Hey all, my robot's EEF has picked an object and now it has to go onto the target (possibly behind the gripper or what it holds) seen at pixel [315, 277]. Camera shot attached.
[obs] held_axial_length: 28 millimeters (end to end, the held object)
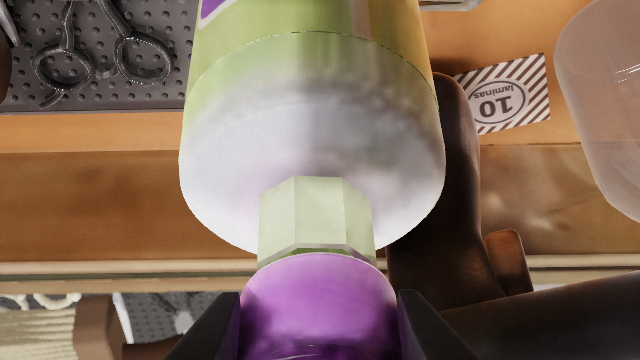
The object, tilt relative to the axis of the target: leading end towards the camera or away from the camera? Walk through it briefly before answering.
Leading end at [317, 301]
10 mm back along its center line: [319, 349]
If it were straight, that would be at [319, 353]
The difference has a component of 3.5 px towards the camera
At about 2.78 px/mm, that's 3.5 / 2.78 = 1.3 mm
Its back end leans asin(1.3 / 10) = 7° that way, so its leading end points away from the camera
Answer: Away

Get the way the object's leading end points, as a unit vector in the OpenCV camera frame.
[-0.03, -0.68, 0.74]

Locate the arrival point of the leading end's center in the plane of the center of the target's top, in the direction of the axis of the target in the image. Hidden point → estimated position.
[317, 282]

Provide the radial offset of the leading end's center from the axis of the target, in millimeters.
1.6 mm
